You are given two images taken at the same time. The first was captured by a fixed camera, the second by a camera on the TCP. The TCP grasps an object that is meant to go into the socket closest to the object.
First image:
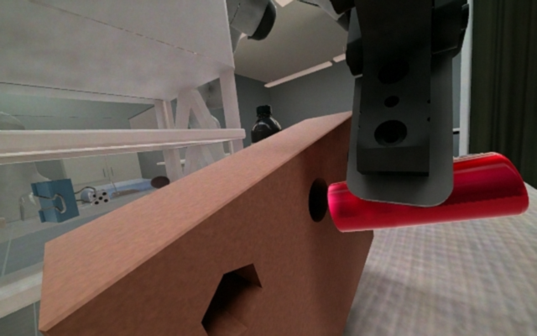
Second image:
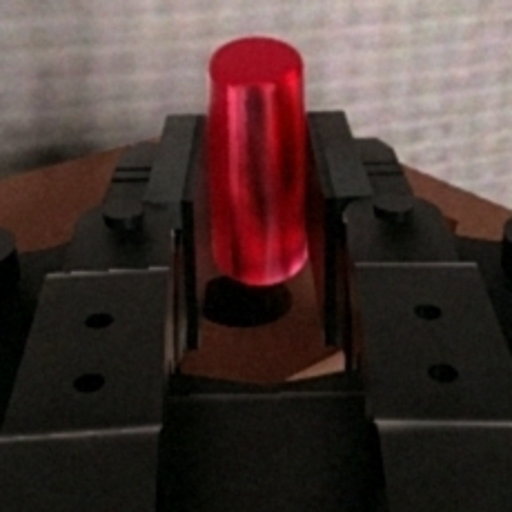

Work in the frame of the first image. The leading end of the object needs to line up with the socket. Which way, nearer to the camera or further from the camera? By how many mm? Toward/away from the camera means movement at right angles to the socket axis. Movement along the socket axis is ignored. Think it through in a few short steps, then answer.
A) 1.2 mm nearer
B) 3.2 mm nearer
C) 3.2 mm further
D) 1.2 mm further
The first image: leading end at [337, 207], socket at [319, 199]
The second image: leading end at [260, 249], socket at [243, 299]
Let g be the gap along the axis, d the offset away from the first image's camera, and s the offset downward in the first image
s ≈ 2.0 mm
In the first image it looks 6.4 mm out along the axis: 0.9 g + 0.43 d - 0.01 s = 6.4
In the second image it looks 3.1 mm across the axis (right is positive): -1.0 d - 0.05 s = 3.1
Solving: g = 8.7 mm, d = -3.2 mm
=> C

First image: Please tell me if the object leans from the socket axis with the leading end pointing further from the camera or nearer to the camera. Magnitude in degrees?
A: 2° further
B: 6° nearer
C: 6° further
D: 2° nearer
D

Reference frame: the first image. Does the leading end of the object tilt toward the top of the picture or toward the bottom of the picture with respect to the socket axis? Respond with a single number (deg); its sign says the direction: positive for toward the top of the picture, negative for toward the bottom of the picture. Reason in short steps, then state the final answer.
Leading end at [337, 207]
30 mm back along its center line: [447, 190]
If it were straight, that would be at [454, 223]
The difference has a component of 32.2 px toward the top of the picture
At about 3.85 px/mm, that's 32.2 / 3.85 = 8.4 mm
Its rear end leans asin(8.4 / 30) = 16° that way, so its leading end points toward the bottom of the picture
=> -16
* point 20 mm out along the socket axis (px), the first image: [375, 206]
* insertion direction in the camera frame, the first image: [-0.76, 0.00, 0.65]
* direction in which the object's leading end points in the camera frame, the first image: [-0.79, 0.26, 0.56]
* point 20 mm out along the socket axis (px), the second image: [242, 196]
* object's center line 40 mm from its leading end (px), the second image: [255, 64]
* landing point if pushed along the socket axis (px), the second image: [260, 292]
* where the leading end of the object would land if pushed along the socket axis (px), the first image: [315, 204]
